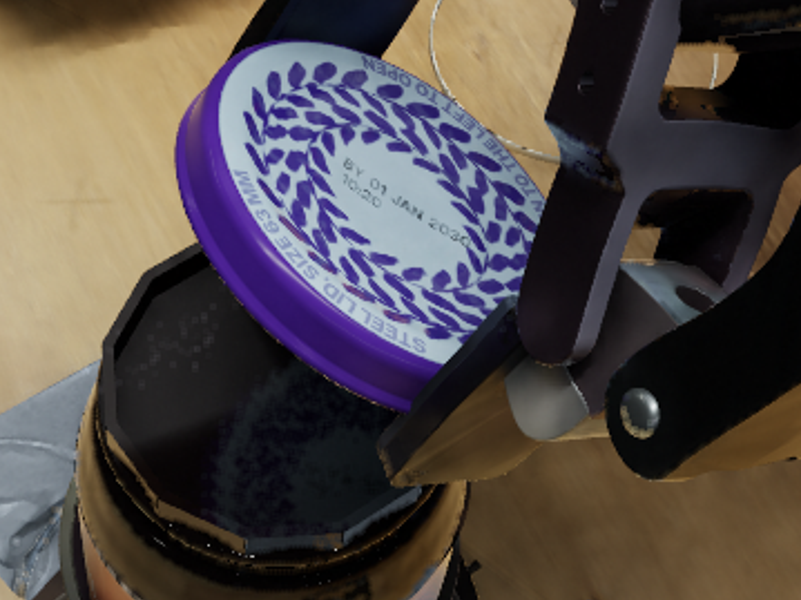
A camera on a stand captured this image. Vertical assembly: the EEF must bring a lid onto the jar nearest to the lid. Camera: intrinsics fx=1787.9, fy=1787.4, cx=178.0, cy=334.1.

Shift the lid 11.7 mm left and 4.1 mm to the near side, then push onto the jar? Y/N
No. Tilt the lid's top 27.2° left and 17.8° to the near side, pivoting on its bottom. Then make that move, and push it straight on.
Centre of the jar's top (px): [277, 373]
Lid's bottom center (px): [368, 239]
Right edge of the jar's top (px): [457, 395]
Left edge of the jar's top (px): [99, 351]
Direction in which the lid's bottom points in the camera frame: [-0.48, 0.59, 0.65]
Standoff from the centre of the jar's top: 37.8 mm
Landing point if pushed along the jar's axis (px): [349, 360]
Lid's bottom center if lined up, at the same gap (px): [287, 253]
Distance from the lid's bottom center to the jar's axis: 12.4 mm
